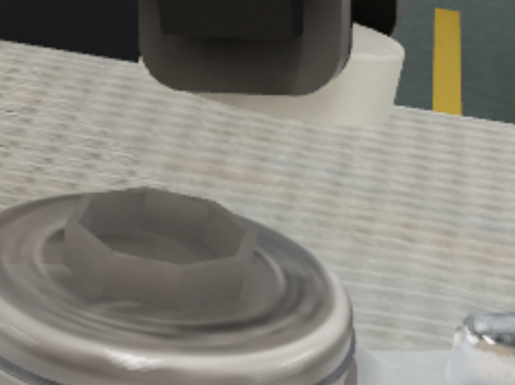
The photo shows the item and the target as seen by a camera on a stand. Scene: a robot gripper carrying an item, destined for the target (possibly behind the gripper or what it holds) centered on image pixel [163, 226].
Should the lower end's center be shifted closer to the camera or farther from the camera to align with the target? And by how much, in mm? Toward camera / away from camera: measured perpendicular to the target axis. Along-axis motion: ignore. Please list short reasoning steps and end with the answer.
Lower end at (265, 89), target at (163, 226)
Gap along the axis ≈ 22.5 mm
Pushed straight on, it lands at (237, 261)
Its miss has a component of 22.7 px closer to the camera
Scale that way ≈ 3.3 px/mm
Offset = 22.7 / 3.3 = 6.9 mm
=> Farther, 6.9 mm
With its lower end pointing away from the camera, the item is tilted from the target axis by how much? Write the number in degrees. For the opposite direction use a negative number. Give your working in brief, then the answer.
If it were straight, the item would be seen about 71° from end-on
It's seen about 80° from end-on
Its top leans 80 - 71 = 9° farther from the camera, so its lower end points closer to the camera
=> -9
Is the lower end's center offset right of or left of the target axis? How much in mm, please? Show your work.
Lower end at (265, 89), target at (163, 226)
Gap along the axis ≈ 22.5 mm
Pushed straight on, it lands at (237, 261)
Its miss has a component of 78.3 px right
Scale that way ≈ 7.96 px/mm
Offset = 78.3 / 7.96 = 9.8 mm
=> Right, 9.8 mm
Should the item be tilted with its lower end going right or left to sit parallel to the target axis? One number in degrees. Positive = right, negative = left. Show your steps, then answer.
Lower end at (265, 89)
10 mm back along its center line: (282, 4)
If it were straight, that would be at (278, 6)
The difference has a component of 4.0 px right
At about 8.66 px/mm, that's 4.0 / 8.66 = 0.5 mm
Its top leans asin(0.5 / 10) = 3° that way, so its lower end points left
=> +3
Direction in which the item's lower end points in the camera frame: [-0.21, 0.90, 0.37]
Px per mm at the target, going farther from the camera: 3.2
